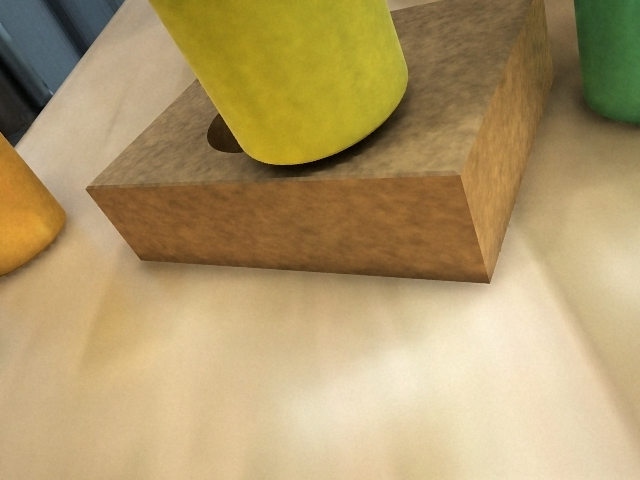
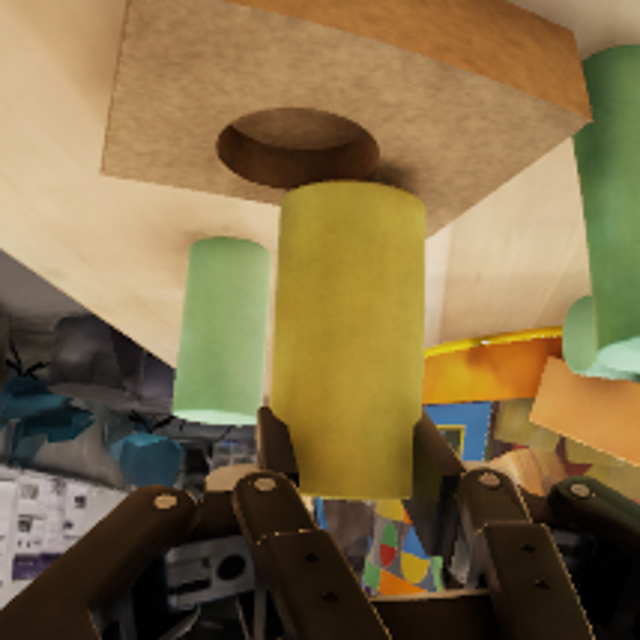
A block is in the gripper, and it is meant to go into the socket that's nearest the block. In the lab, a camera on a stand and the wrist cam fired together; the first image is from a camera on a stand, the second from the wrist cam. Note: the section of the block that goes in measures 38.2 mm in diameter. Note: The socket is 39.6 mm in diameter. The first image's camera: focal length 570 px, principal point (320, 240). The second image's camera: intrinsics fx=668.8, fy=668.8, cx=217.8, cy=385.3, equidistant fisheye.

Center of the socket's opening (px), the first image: (279, 104)
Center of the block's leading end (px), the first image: (320, 103)
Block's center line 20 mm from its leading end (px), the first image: (280, 18)
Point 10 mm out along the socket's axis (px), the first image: (262, 67)
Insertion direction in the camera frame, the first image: [0.36, 0.72, 0.59]
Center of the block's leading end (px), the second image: (353, 205)
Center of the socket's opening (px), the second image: (297, 153)
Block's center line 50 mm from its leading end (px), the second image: (345, 397)
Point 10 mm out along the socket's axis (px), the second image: (296, 189)
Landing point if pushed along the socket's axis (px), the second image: (353, 189)
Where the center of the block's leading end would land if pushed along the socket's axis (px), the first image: (328, 123)
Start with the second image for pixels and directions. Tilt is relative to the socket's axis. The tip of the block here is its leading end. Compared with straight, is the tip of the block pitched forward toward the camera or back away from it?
The tip is pitched forward toward the camera.
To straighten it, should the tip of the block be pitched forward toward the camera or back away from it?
The tip should be pitched back away from the camera.
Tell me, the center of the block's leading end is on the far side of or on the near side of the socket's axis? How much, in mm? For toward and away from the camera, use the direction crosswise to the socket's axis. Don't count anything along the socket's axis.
Far side, 17 mm
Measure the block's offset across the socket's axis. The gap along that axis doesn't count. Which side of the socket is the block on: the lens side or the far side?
the far side
